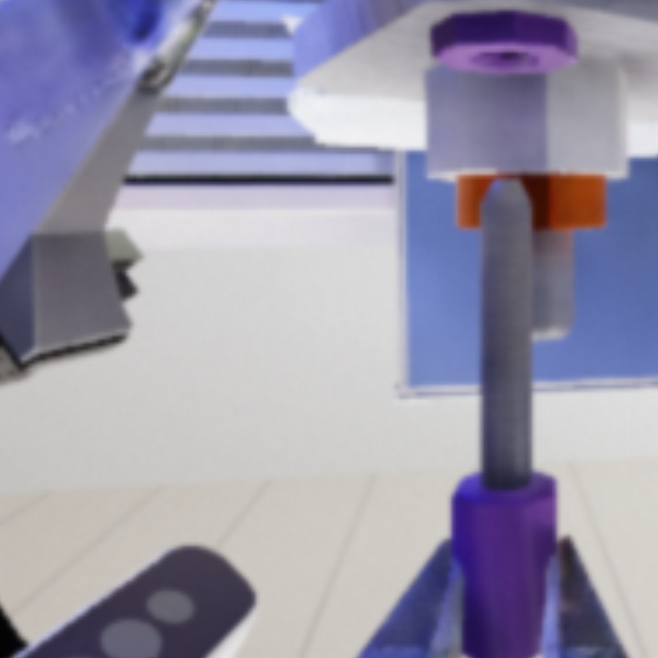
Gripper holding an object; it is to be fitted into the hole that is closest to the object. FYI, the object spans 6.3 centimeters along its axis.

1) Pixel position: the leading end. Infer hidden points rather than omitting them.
(506, 180)
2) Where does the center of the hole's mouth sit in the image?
(505, 60)
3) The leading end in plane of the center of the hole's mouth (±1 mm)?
No
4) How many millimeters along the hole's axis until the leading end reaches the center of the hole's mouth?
15.9 mm
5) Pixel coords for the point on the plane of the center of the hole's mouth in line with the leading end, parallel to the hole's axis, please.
(504, 63)
